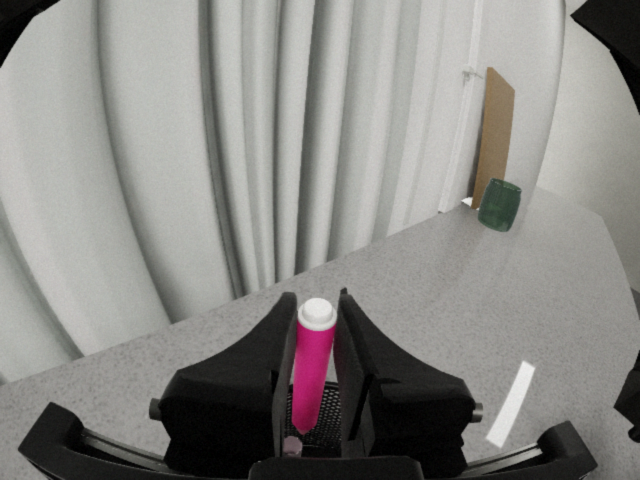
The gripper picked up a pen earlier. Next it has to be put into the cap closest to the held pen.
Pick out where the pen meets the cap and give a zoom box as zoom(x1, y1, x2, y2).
zoom(250, 360, 350, 460)
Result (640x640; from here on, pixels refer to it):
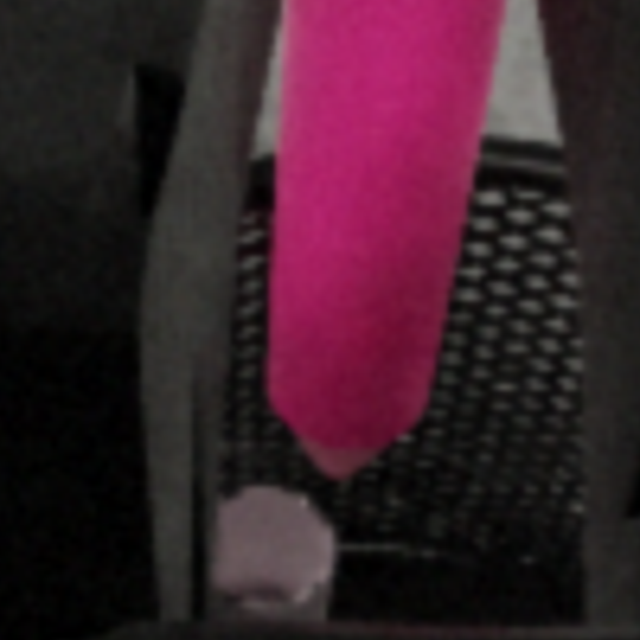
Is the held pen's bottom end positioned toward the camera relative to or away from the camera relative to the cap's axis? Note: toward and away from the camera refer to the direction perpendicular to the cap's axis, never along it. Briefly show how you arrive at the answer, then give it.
Bottom at [337, 467], cap at [264, 547]
Gap along the axis ≈ 17.6 mm
Pushed straight in, it lands at [328, 524]
Its miss has a component of 30.1 px away from the camera
Scale that way ≈ 7.69 px/mm
Offset = 30.1 / 7.69 = 3.9 mm
Answer: Away
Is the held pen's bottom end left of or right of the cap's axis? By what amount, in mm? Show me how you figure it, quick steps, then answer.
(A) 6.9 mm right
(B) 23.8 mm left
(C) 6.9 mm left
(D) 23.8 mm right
Bottom at [337, 467], cap at [264, 547]
Gap along the axis ≈ 17.6 mm
Pushed straight in, it lands at [328, 524]
Its miss has a component of 61.5 px right
Scale that way ≈ 8.97 px/mm
Offset = 61.5 / 8.97 = 6.9 mm
Answer: A
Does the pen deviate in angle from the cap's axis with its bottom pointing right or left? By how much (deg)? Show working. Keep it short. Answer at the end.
Bottom at [337, 467]
50 mm back along its center line: [365, 249]
If it were straight, that would be at [372, 246]
The difference has a component of 6.7 px left
At about 11.83 px/mm, that's 6.7 / 11.83 = 0.6 mm
Its back end leans asin(0.6 / 50) = 1° that way, so its bottom points right
Answer: 1 degree right
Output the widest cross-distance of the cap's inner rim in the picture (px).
129
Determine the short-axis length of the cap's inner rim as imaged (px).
110
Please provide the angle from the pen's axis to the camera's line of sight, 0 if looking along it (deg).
23
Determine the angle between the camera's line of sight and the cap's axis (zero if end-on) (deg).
21
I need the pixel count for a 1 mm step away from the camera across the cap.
7.7
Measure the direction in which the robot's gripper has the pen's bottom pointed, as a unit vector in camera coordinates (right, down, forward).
[-0.09, 0.87, 0.48]
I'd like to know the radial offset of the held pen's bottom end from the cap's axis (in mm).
7.9
